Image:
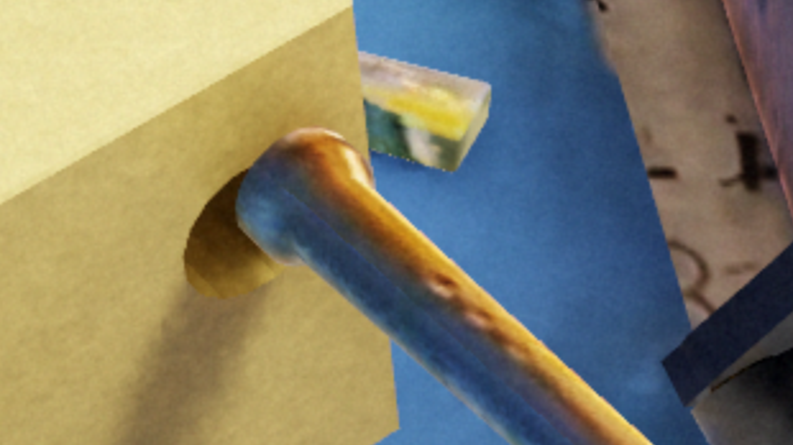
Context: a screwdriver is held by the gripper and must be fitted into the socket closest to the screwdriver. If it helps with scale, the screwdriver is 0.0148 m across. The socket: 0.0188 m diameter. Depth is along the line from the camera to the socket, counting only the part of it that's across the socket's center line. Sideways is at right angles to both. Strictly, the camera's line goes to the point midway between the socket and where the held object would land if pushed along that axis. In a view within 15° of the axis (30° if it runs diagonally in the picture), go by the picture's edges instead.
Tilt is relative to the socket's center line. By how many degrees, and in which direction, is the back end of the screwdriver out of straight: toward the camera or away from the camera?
2°, toward the camera
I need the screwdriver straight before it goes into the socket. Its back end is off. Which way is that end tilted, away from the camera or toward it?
Toward the camera.
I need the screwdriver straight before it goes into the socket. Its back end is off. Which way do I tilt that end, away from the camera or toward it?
Away from the camera.
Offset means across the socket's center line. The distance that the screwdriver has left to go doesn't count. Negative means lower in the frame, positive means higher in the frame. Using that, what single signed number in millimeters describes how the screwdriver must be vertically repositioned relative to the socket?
-6 mm
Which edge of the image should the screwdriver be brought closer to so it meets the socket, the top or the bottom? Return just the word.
bottom
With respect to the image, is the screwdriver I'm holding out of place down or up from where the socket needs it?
up
